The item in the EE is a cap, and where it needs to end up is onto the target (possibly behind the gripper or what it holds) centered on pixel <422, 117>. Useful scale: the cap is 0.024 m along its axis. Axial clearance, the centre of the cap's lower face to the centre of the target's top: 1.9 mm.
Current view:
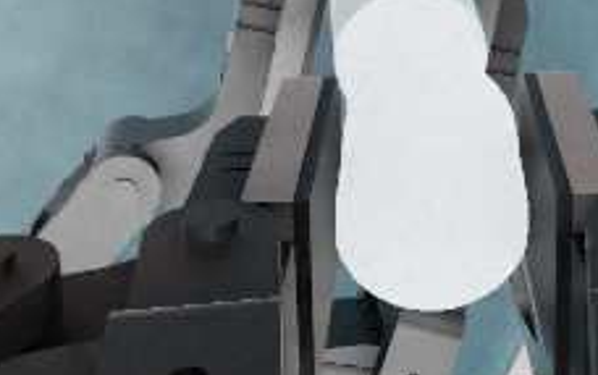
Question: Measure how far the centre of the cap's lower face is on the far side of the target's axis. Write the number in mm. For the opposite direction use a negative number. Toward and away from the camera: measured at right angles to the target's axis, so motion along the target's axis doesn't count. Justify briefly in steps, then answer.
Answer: Leading end at x=430, y=135, target at x=422, y=117
Gap along the axis ≈ 1.9 mm
Pushed straight on, it lands at x=428, y=128
Its miss has a component of 11.8 px to the far side
Scale that way ≈ 6.18 px/mm
Offset = 11.8 / 6.18 = 1.9 mm
Final answer: 1.9
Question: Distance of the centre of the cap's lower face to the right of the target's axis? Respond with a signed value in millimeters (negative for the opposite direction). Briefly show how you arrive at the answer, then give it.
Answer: Leading end at x=430, y=135, target at x=422, y=117
Gap along the axis ≈ 1.9 mm
Pushed straight on, it lands at x=428, y=128
Its miss has a component of 4.5 px right
Scale that way ≈ 7.25 px/mm
Offset = 4.5 / 7.25 = 0.6 mm
Final answer: 0.6
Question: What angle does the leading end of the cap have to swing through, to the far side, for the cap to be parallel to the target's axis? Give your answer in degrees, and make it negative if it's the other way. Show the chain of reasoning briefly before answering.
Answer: Leading end at x=430, y=135
20 mm back along its center line: x=432, y=211
If it were straight, that would be at x=446, y=224
The difference has a component of 15.2 px to the near side
At about 6.75 px/mm, that's 15.2 / 6.75 = 2.3 mm
Its rear end leans asin(2.3 / 20) = 7° that way, so its leading end points to the far side
Final answer: -7
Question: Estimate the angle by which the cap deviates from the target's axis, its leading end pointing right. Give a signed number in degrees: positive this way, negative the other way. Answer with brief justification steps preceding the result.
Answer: Leading end at x=430, y=135
20 mm back along its center line: x=432, y=211
If it were straight, that would be at x=446, y=224
The difference has a component of 12.2 px left
At about 8.22 px/mm, that's 12.2 / 8.22 = 1.5 mm
Its rear end leans asin(1.5 / 20) = 4° that way, so its leading end points right
Final answer: 4
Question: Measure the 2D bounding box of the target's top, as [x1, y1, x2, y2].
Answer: [347, 53, 494, 178]
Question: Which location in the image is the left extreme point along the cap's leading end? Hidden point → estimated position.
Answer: x=345, y=149
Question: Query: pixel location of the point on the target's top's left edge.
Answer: x=349, y=132
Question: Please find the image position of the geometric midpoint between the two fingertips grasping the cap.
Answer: x=431, y=169
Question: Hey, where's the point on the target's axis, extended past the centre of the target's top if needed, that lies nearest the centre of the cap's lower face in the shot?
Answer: x=423, y=125
